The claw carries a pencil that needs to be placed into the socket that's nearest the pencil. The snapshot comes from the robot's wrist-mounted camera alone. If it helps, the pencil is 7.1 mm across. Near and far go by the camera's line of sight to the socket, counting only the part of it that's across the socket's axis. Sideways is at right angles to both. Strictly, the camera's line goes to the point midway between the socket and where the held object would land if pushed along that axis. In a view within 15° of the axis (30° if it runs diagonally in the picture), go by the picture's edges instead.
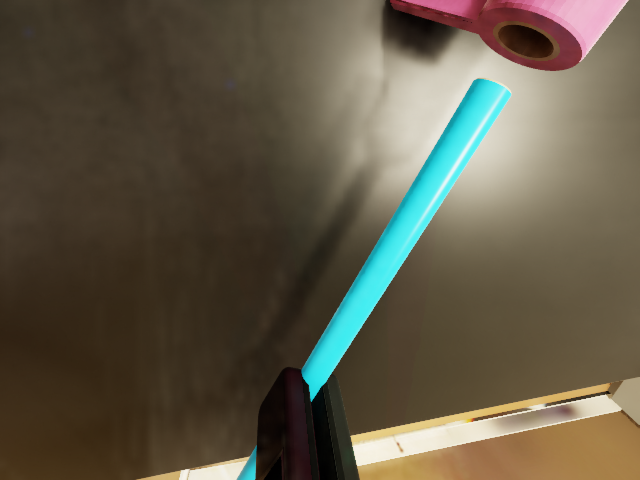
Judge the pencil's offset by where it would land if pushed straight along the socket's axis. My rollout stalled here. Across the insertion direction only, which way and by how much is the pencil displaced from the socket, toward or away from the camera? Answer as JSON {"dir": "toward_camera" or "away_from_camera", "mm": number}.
{"dir": "toward_camera", "mm": 1.9}

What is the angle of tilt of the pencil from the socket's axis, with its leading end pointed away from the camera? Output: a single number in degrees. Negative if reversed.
2

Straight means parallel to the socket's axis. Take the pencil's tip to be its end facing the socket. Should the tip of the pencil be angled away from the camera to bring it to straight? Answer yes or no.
no

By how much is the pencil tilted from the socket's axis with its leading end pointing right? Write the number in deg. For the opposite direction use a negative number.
-3
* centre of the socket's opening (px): [524, 42]
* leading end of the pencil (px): [492, 86]
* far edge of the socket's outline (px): [517, 53]
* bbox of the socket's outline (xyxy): [498, 24, 553, 58]
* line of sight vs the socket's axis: 68°
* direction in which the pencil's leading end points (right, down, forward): [0.43, -0.84, -0.32]
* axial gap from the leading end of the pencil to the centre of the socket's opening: 8.6 mm
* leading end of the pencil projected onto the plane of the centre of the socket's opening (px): [526, 37]
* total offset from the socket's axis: 1.9 mm
